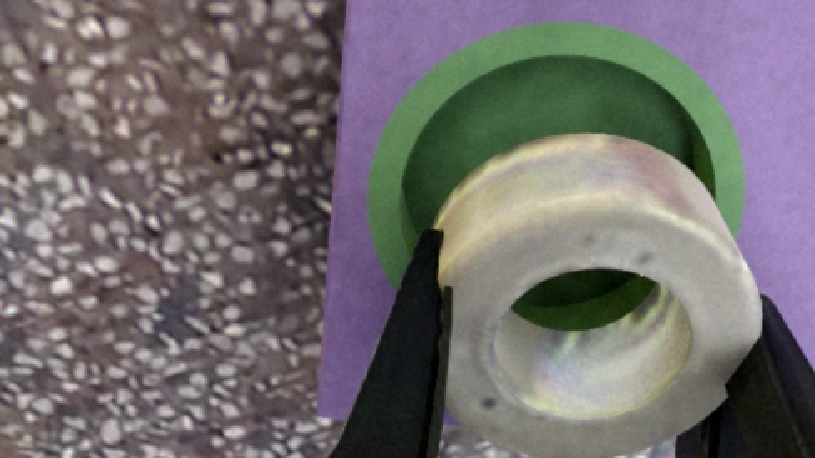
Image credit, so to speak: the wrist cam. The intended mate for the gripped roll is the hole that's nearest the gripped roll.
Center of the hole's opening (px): (561, 210)
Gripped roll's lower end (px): (576, 264)
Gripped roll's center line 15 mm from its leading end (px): (590, 333)
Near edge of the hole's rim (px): (511, 60)
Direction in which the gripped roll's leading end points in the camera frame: [-0.09, -0.53, 0.84]
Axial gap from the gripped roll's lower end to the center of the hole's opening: 3.1 mm
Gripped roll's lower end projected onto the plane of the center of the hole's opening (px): (573, 254)
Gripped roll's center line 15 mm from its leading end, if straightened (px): (595, 320)
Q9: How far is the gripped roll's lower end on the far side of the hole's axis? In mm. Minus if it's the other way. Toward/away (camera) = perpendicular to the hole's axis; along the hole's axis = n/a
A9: +7.2
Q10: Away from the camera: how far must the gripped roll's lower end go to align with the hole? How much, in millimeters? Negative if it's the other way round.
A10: -7.2
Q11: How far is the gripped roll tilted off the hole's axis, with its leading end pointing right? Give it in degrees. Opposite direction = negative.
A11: +4
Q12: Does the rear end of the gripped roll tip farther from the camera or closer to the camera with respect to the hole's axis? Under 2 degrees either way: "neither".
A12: Farther
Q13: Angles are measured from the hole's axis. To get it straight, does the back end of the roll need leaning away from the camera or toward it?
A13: Toward the camera
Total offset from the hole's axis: 7.2 mm
